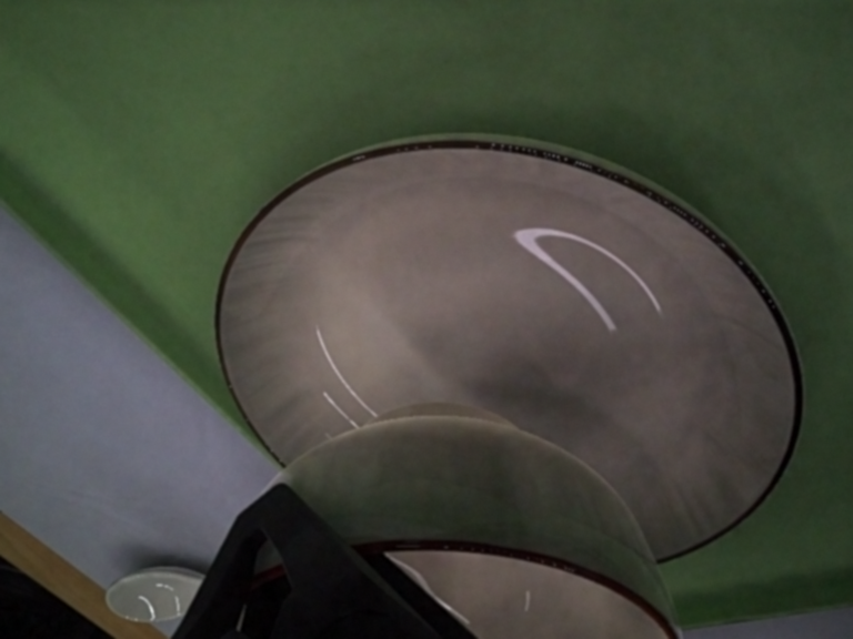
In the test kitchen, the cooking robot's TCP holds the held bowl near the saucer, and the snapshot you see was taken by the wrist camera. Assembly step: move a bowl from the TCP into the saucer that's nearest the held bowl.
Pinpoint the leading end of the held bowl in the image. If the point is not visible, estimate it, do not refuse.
(442, 464)
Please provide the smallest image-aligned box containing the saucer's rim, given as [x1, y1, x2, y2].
[221, 149, 793, 575]
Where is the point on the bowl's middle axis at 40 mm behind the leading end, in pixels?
(435, 582)
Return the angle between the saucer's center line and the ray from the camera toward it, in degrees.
47 degrees
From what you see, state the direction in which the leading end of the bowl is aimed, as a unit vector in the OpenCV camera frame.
[0.06, -0.65, 0.76]
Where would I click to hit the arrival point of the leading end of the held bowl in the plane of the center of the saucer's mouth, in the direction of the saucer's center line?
(453, 426)
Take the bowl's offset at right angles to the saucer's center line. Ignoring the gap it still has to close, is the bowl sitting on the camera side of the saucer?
No
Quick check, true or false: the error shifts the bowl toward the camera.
False
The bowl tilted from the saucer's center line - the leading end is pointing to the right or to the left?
left
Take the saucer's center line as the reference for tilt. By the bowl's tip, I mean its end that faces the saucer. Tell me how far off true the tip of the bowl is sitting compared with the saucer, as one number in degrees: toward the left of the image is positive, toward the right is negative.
10°
